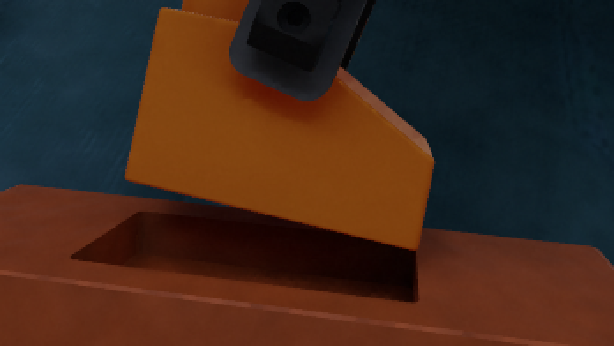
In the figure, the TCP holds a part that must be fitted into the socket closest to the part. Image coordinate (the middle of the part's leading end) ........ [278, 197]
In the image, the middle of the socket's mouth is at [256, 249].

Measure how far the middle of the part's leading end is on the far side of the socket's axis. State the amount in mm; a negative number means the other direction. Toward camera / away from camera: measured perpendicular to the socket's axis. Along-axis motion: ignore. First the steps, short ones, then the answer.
Leading end at [278, 197], socket at [256, 249]
Gap along the axis ≈ 7.2 mm
Pushed straight in, it lands at [276, 228]
Its miss has a component of 21.7 px away from the camera
Scale that way ≈ 1.47 px/mm
Offset = 21.7 / 1.47 = 14.8 mm
=> +14.8

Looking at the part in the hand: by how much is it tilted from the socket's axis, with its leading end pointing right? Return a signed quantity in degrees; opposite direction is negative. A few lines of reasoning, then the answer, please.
Leading end at [278, 197]
20 mm back along its center line: [295, 111]
If it were straight, that would be at [283, 110]
The difference has a component of 11.4 px right
At about 4.28 px/mm, that's 11.4 / 4.28 = 2.7 mm
Its tail end leans asin(2.7 / 20) = 8° that way, so its leading end points left
=> -8

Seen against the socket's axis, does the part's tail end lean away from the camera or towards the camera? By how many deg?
0 degrees

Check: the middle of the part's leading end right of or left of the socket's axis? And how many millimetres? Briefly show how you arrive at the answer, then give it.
Leading end at [278, 197], socket at [256, 249]
Gap along the axis ≈ 7.2 mm
Pushed straight in, it lands at [276, 228]
Its miss has a component of 18.6 px right
Scale that way ≈ 4.54 px/mm
Offset = 18.6 / 4.54 = 4.1 mm
=> Right, 4.1 mm

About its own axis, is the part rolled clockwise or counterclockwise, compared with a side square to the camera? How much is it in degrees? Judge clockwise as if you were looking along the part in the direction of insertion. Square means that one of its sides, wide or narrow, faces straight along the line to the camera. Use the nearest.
Clockwise, 7 degrees

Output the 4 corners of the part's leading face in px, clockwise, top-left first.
[121, 180], [171, 155], [412, 211], [418, 252]

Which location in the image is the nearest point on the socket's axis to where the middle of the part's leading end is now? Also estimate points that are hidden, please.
[258, 214]
